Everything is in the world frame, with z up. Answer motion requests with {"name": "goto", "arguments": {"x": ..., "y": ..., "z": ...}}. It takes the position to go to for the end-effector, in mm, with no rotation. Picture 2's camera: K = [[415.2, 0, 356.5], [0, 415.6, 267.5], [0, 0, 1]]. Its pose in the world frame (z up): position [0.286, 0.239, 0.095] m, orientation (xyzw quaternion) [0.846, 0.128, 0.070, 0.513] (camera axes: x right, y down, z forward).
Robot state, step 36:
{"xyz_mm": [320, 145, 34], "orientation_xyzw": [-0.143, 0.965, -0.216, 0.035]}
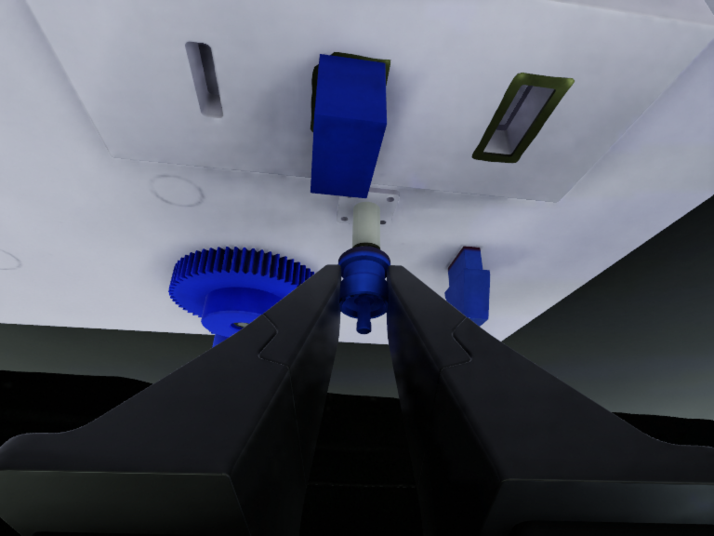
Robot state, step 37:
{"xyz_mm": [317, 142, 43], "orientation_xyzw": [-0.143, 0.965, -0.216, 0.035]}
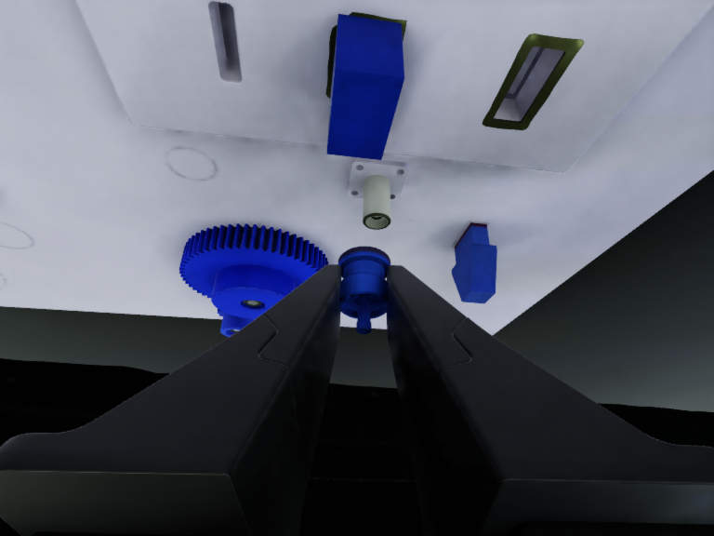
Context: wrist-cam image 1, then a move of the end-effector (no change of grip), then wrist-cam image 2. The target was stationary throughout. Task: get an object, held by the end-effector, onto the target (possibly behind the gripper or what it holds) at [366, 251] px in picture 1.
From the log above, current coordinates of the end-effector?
[317, 142, 43]
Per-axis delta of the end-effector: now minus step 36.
[-3, -3, 9]
